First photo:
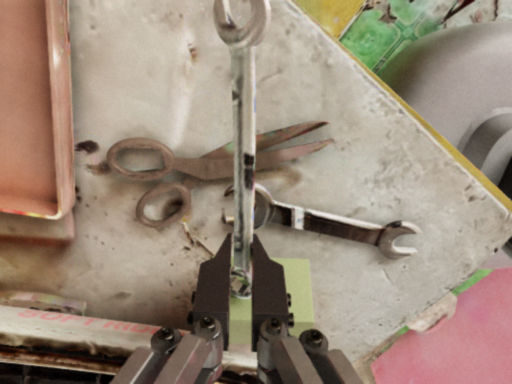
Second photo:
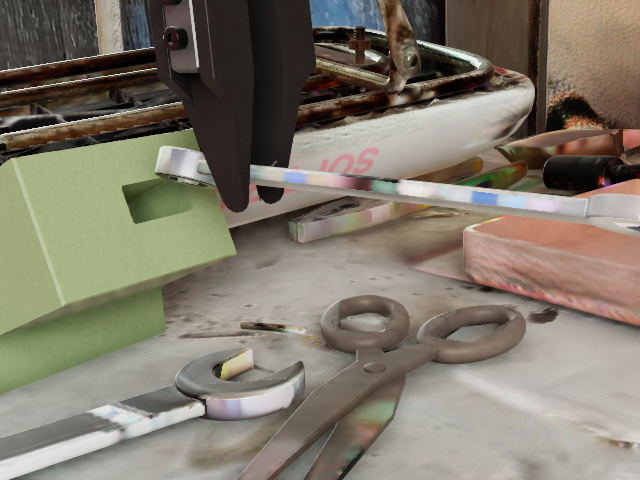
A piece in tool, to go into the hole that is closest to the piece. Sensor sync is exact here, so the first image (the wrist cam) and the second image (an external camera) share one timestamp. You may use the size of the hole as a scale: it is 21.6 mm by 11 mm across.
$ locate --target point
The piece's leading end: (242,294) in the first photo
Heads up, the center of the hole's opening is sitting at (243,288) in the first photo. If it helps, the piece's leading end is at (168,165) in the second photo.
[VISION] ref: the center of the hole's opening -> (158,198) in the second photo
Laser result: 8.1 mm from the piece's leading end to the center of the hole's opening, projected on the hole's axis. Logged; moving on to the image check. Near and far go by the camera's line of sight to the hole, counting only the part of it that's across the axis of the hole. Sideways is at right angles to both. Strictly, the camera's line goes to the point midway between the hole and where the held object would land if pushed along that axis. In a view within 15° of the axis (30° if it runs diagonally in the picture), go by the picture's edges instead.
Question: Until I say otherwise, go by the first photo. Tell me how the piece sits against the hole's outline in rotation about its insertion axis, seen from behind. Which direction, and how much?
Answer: Clockwise, 22 degrees
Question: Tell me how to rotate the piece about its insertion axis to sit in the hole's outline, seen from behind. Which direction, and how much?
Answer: Counterclockwise, 22 degrees
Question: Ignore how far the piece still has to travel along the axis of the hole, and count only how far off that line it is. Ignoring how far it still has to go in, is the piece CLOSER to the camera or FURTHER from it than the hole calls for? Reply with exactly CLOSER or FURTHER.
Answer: CLOSER
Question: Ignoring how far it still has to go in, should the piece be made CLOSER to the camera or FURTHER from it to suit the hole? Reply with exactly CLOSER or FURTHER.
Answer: FURTHER
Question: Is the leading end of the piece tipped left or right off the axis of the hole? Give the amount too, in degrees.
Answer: 0°
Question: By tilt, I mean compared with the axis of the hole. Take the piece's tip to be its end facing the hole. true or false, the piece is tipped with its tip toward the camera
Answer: true
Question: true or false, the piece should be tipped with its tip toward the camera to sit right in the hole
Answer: false
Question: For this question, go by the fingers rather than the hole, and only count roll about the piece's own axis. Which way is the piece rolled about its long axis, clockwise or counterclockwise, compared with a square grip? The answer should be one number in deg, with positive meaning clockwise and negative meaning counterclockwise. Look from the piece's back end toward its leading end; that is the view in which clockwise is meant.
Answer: 24
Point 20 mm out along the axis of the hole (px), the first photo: (243,272)
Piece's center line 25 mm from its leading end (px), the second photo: (233,173)
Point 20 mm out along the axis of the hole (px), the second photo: (201,175)
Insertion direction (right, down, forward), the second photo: [-0.67, 0.27, 0.69]
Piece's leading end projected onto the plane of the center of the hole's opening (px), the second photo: (151,175)
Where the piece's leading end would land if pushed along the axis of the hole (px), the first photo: (242,300)
